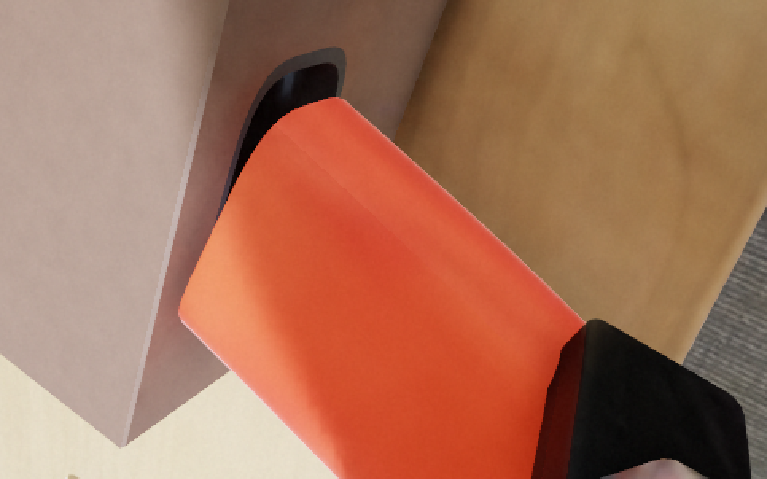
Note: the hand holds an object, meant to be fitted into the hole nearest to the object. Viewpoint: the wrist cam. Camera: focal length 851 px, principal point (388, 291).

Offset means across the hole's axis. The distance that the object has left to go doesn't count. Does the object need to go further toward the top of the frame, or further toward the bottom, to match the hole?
Further toward the top
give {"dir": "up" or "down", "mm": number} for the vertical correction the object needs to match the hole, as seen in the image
{"dir": "up", "mm": 3}
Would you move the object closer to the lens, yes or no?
No
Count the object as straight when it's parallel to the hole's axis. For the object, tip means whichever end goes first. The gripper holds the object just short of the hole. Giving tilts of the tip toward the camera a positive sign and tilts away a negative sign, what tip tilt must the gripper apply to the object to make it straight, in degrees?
-4°
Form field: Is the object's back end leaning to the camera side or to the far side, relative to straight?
The back end leans 4° to the far side.
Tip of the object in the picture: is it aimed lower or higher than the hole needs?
higher
